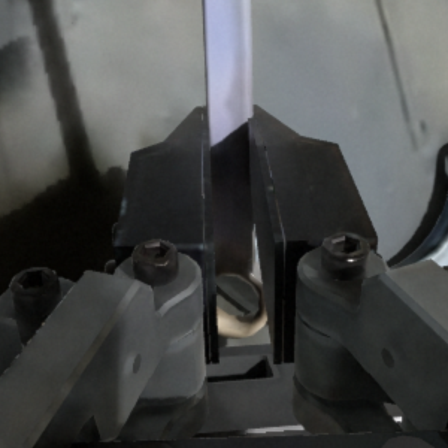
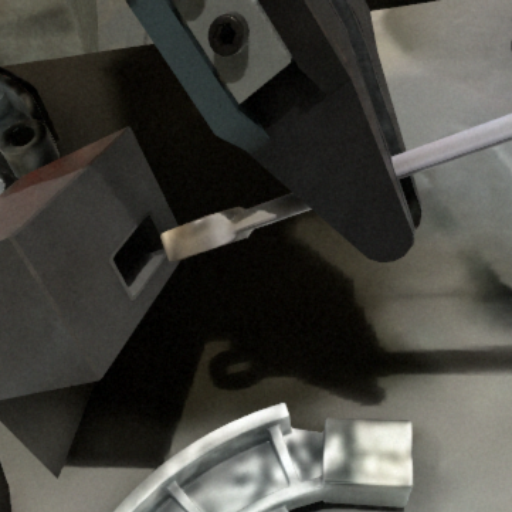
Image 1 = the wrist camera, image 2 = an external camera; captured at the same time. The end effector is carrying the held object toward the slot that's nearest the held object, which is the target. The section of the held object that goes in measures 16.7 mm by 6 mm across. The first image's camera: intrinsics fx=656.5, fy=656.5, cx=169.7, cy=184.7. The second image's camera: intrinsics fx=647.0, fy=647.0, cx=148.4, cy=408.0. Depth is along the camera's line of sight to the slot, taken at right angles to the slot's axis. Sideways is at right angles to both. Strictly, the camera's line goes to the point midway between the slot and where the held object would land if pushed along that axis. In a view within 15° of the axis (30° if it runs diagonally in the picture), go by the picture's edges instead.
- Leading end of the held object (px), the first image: (233, 331)
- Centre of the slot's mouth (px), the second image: (141, 254)
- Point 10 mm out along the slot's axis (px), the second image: (180, 241)
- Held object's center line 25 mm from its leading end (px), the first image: (230, 218)
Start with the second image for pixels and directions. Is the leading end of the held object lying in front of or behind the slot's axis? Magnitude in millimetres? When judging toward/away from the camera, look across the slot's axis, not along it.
In front, 2 mm
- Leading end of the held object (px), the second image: (170, 247)
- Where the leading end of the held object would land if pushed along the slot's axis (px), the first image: (234, 369)
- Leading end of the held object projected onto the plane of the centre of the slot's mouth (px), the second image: (136, 258)
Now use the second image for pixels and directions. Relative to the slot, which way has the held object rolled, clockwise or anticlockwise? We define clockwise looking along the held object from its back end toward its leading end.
Clockwise
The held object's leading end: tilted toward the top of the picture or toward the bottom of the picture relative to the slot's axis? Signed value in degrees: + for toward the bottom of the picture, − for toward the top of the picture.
1
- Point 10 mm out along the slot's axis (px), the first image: (221, 326)
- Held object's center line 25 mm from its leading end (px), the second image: (283, 207)
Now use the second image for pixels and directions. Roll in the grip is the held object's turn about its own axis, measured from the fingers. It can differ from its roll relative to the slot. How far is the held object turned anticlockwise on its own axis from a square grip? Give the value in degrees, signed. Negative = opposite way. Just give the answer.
-16
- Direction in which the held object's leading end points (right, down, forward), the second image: [-0.80, 0.14, 0.58]
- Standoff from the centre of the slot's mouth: 9 mm
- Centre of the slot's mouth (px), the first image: (222, 369)
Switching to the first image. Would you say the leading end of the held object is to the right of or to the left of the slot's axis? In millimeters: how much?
Right, 3 mm
